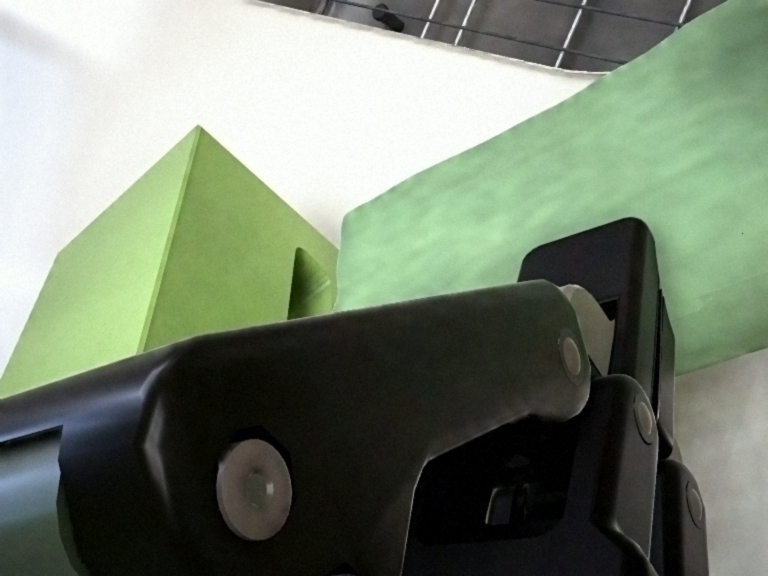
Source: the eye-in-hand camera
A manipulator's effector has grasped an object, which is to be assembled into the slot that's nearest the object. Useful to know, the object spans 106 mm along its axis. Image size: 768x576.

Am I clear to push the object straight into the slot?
No. Swing the object's tail end 9° toward the top of the picture, pivoting on its leading end. Then slide it straight in.

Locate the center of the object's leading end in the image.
[335, 334]

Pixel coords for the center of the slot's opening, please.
[308, 355]

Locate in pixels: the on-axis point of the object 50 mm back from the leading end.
[548, 229]

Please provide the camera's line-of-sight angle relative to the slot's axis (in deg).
63°

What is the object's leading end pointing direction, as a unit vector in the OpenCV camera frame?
[-0.83, 0.42, 0.37]

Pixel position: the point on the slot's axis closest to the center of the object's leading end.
[336, 335]

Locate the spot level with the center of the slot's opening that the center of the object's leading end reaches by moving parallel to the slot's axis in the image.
[307, 354]
